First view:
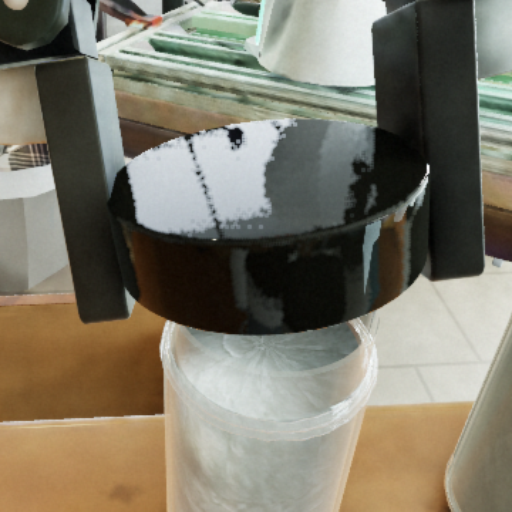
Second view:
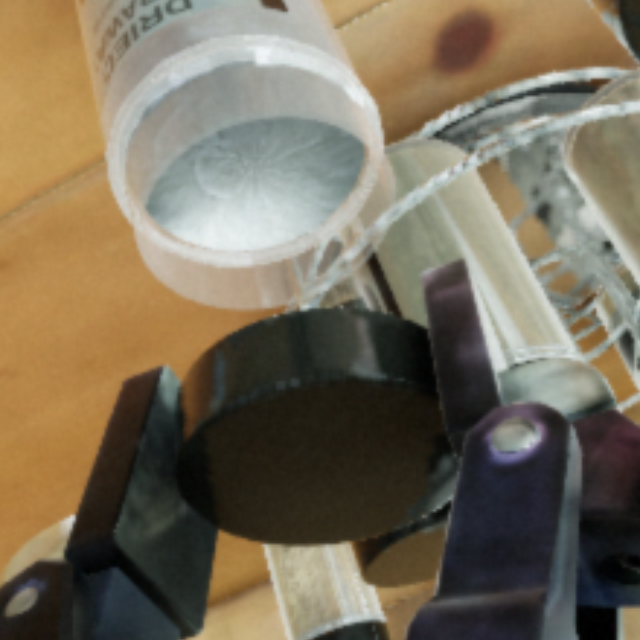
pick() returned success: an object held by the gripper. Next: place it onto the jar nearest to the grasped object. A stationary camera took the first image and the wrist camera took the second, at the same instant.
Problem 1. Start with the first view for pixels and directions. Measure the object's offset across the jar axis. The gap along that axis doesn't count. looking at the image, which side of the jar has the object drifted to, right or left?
left
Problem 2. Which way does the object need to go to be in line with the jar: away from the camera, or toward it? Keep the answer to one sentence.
It needs to go away from the camera.
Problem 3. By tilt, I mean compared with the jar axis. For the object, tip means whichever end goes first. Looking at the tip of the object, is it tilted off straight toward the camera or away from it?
Toward
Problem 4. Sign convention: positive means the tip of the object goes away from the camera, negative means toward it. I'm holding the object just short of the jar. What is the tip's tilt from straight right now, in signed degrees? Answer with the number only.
-7
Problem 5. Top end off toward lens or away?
away
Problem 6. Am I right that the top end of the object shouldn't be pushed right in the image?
No
